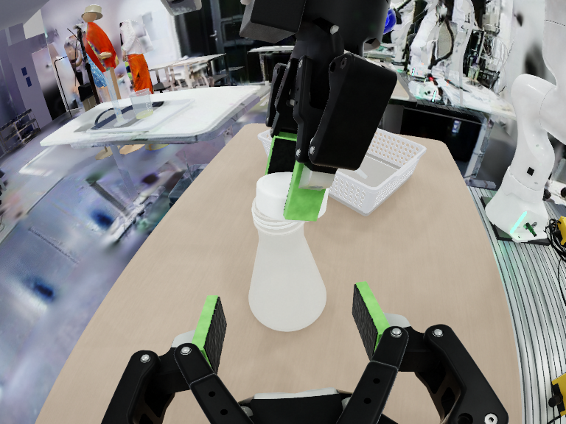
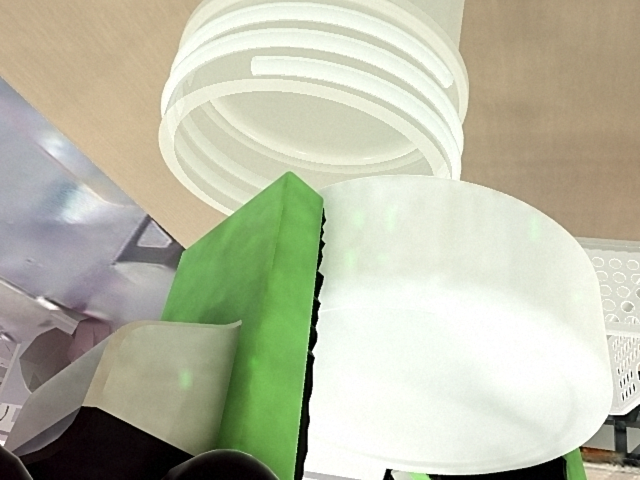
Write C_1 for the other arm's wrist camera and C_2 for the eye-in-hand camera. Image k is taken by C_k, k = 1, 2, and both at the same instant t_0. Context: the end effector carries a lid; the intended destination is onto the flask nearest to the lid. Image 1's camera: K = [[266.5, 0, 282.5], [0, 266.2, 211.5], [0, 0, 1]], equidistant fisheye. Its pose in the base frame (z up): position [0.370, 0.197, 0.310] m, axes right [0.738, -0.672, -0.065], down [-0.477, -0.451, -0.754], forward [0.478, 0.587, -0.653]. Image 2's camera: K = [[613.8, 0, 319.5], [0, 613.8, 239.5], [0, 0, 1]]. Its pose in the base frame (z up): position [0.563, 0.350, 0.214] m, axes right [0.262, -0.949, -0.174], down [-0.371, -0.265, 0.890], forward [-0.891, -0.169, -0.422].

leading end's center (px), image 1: (291, 205)
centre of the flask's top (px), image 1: (278, 202)
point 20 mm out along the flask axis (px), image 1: (276, 183)
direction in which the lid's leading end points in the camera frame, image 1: [-0.06, 0.88, 0.47]
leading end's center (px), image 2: (414, 296)
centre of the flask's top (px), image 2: (302, 176)
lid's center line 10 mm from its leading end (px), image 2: (408, 350)
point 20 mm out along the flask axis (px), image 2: (276, 295)
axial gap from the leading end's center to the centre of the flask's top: 12.3 mm
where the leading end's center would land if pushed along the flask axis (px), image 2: (422, 228)
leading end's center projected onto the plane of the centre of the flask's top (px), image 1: (291, 217)

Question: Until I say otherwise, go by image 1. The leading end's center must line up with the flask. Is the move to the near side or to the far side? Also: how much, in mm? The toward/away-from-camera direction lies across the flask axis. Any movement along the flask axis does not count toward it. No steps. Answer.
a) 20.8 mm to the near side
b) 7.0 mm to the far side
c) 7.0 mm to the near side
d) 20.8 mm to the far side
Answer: d

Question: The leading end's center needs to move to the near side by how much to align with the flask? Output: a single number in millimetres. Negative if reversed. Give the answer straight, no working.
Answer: -20.8

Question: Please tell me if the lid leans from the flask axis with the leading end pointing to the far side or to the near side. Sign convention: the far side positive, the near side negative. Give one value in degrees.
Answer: -13

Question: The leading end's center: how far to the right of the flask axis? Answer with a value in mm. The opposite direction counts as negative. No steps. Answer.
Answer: +10.2

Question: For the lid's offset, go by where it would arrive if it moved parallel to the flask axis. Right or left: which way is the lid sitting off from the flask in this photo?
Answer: right

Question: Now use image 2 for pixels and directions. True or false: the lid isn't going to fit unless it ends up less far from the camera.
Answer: True

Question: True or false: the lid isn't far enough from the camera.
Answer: False

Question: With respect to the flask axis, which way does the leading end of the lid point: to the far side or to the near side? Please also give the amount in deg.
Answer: 15° to the far side

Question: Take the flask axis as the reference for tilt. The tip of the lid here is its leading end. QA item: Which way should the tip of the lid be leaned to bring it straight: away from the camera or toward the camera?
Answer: The tip should be leaned 15° toward the camera.
